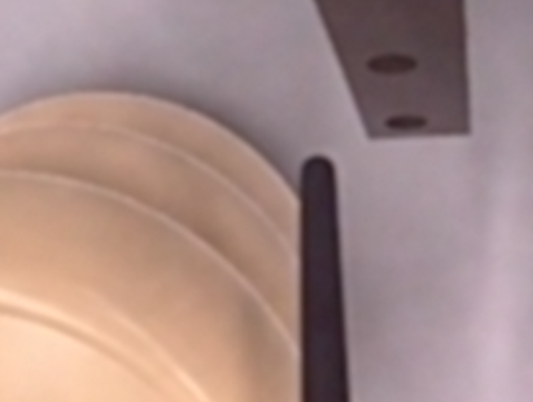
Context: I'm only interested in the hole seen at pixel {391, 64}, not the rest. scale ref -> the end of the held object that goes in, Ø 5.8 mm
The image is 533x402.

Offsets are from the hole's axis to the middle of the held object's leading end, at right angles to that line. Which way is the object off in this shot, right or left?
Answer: It's off to the left.
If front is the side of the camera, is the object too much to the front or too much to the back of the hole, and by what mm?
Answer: Too much to the front, 2.8 mm.
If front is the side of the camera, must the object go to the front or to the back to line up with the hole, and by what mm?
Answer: To the back, 2.8 mm.
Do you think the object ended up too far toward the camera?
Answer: Yes
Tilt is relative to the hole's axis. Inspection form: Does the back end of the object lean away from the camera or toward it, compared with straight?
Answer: The back end leans 8° toward the camera.
